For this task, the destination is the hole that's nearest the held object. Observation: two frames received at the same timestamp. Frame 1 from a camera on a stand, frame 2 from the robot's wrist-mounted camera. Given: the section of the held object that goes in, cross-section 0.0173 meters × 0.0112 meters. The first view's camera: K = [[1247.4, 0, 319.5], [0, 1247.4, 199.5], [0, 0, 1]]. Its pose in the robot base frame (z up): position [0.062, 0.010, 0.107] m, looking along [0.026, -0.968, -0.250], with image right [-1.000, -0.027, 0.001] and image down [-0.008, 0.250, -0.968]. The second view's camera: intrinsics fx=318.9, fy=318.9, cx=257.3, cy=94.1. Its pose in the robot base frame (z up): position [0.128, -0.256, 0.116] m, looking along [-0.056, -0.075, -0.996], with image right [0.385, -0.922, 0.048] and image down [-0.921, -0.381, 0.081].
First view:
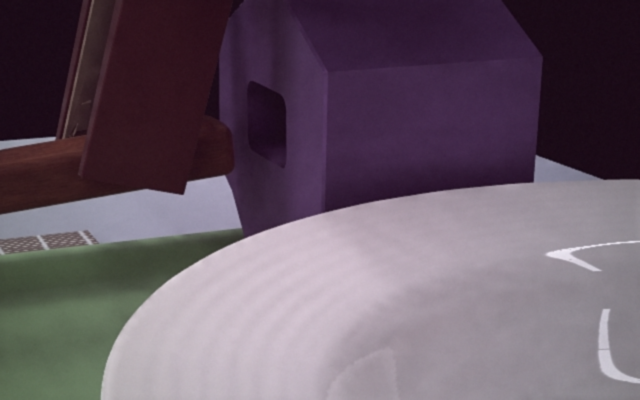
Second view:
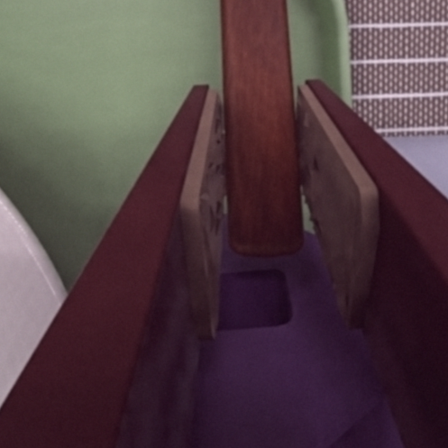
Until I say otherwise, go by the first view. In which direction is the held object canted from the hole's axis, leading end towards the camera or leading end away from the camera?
Towards
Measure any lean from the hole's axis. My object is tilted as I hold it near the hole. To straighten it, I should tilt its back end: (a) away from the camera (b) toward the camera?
b
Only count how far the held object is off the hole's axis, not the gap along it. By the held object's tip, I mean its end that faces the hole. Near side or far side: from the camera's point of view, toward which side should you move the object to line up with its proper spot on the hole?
Near side
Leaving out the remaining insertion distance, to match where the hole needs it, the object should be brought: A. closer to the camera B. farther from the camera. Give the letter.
A
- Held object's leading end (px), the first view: [228, 142]
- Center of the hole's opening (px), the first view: [266, 123]
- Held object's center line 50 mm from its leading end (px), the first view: [16, 179]
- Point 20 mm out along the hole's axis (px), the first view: [184, 130]
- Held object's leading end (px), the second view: [266, 250]
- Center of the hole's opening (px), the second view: [236, 297]
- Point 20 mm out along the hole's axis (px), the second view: [228, 206]
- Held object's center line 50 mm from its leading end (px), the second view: [255, 32]
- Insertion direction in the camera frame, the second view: [0.08, 0.99, 0.08]
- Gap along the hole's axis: 6 mm
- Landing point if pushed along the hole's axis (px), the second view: [269, 277]
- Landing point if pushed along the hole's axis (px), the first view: [254, 139]
